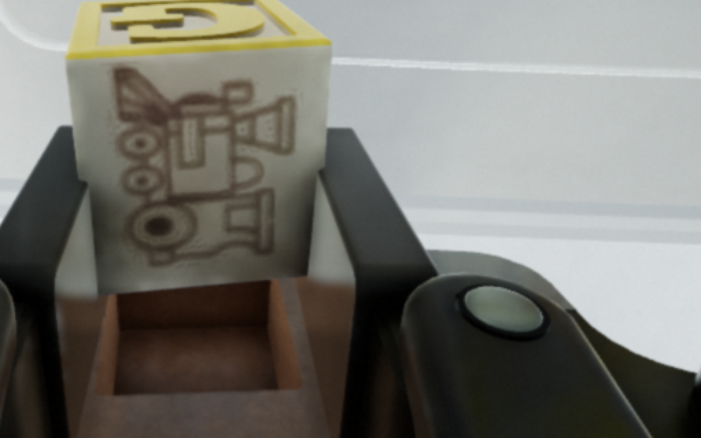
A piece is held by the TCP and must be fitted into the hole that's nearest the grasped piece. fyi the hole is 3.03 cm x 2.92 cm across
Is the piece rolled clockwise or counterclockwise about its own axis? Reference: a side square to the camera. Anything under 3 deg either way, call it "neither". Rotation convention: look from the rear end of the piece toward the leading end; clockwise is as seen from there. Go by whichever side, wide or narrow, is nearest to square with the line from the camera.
counterclockwise
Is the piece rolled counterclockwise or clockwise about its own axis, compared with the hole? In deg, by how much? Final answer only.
counterclockwise, 5 deg
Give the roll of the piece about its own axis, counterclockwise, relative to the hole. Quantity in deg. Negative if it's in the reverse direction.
+5
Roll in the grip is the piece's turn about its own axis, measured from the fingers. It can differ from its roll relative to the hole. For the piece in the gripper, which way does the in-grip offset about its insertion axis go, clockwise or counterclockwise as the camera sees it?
counterclockwise
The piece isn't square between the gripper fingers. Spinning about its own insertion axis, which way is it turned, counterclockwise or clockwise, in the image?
counterclockwise
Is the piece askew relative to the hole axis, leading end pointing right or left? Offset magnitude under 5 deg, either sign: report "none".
none
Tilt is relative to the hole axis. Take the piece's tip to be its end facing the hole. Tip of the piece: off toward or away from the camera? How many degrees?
Toward, 4°
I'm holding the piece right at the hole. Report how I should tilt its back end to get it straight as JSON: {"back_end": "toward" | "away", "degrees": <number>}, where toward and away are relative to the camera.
{"back_end": "toward", "degrees": 4}
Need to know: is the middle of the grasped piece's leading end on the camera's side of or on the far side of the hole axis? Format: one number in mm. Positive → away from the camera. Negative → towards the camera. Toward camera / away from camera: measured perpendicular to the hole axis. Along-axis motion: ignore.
-1
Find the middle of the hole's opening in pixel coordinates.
[195, 314]
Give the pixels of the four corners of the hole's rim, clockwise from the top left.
[112, 256], [272, 252], [303, 389], [94, 395]
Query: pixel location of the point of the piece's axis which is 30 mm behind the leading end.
[187, 21]
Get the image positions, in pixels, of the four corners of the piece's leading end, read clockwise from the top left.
[98, 186], [266, 174], [318, 278], [91, 299]
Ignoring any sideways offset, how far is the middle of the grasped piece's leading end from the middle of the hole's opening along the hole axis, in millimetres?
18 mm
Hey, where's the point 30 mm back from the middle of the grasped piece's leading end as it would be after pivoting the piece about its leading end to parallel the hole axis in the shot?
[191, 25]
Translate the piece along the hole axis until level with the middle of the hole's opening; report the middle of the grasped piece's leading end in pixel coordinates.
[194, 316]
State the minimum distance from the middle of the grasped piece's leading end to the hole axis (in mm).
1 mm
